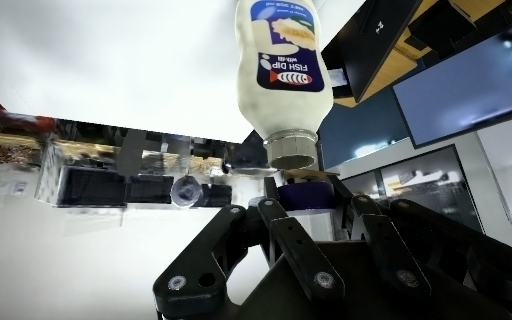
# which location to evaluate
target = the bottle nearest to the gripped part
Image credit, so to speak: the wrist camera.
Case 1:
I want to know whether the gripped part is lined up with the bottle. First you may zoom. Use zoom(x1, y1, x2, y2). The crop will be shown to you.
zoom(240, 130, 370, 260)
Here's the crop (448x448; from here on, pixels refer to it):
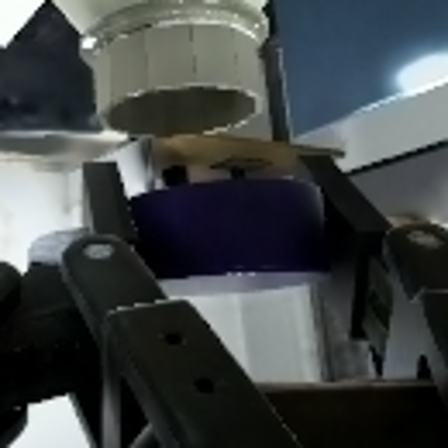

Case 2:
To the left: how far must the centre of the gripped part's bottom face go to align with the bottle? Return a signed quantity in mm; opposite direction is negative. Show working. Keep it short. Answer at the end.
Leading end at (215, 200), bottle at (180, 114)
Gap along the axis ≈ 19.1 mm
Pushed straight on, it lands at (205, 110)
Its miss has a component of 24.9 px to the right
Scale that way ≈ 4.81 px/mm
Offset = 24.9 / 4.81 = 5.2 mm
=> 5.2
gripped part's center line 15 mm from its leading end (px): (223, 275)
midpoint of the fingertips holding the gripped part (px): (202, 197)
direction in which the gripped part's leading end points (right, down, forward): [-0.04, -0.94, 0.33]
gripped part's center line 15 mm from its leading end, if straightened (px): (223, 275)
